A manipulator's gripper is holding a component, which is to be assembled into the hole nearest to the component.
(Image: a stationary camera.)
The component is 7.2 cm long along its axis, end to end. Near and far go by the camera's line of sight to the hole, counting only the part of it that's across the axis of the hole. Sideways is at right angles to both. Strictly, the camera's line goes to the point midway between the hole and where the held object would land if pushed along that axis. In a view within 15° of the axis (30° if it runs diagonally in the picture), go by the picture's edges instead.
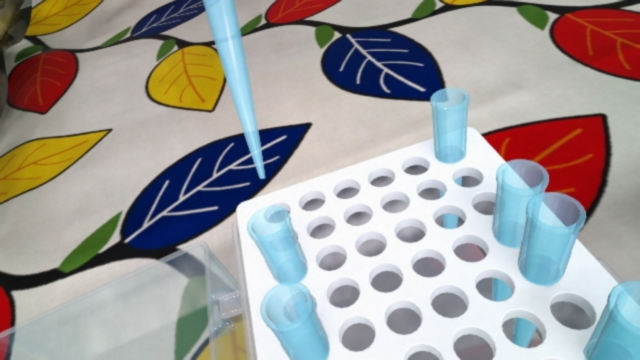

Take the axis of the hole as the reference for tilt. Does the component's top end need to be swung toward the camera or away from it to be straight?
The top end needs to be swung toward the camera.
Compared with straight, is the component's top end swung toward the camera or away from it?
The top end is swung away from the camera.
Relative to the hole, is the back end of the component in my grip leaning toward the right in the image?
Yes
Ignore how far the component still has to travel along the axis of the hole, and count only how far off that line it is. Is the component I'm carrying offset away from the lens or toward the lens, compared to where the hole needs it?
It's offset away from the lens.
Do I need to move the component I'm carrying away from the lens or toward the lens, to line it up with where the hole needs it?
I need to move it toward the lens.
